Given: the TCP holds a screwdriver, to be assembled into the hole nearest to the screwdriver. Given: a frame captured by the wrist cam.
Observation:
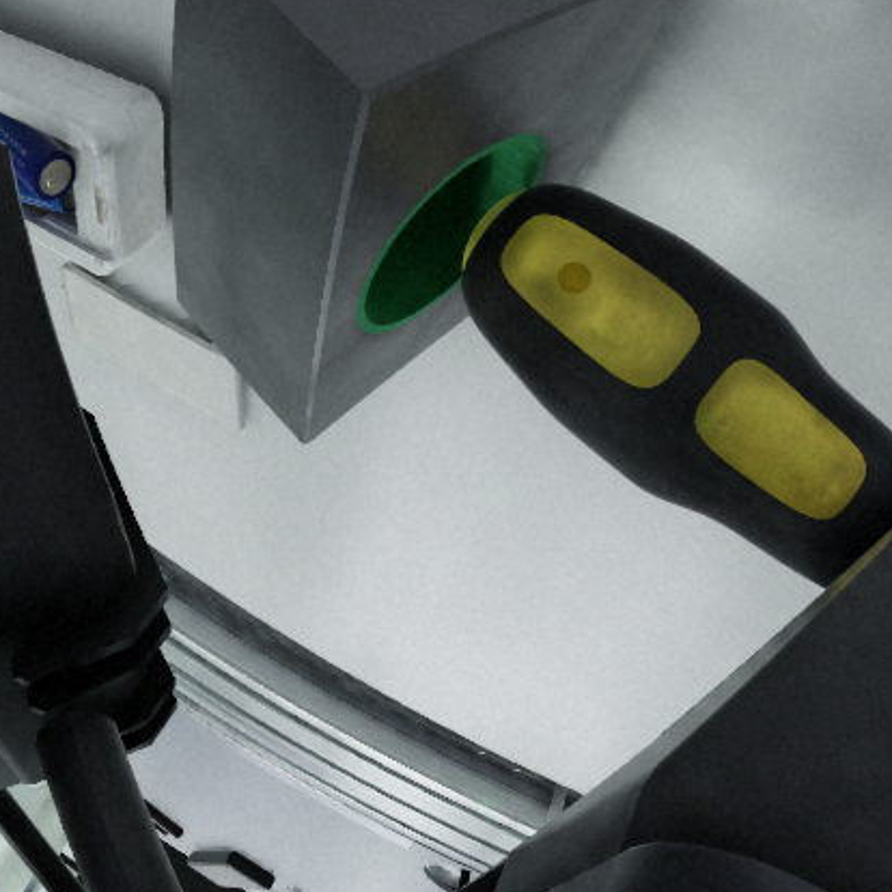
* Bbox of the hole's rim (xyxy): [365, 142, 538, 325]
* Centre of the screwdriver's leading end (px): (486, 223)
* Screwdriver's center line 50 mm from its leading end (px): (822, 485)
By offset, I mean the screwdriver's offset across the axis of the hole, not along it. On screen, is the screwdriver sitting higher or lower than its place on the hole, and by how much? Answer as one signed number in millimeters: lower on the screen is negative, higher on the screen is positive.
+3.6 mm
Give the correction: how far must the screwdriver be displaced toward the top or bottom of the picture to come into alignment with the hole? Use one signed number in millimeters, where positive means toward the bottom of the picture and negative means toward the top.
+3.6 mm
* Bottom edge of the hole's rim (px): (373, 325)
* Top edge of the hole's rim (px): (538, 148)
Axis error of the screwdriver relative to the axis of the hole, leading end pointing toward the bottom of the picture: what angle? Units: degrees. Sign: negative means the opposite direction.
5
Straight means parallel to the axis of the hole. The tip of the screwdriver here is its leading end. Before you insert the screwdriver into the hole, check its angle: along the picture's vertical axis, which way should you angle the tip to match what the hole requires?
Up
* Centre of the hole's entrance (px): (454, 236)
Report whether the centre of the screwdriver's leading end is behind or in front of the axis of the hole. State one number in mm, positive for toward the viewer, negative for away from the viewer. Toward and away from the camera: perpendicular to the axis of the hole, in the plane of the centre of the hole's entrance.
-4.9
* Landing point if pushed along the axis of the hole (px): (485, 222)
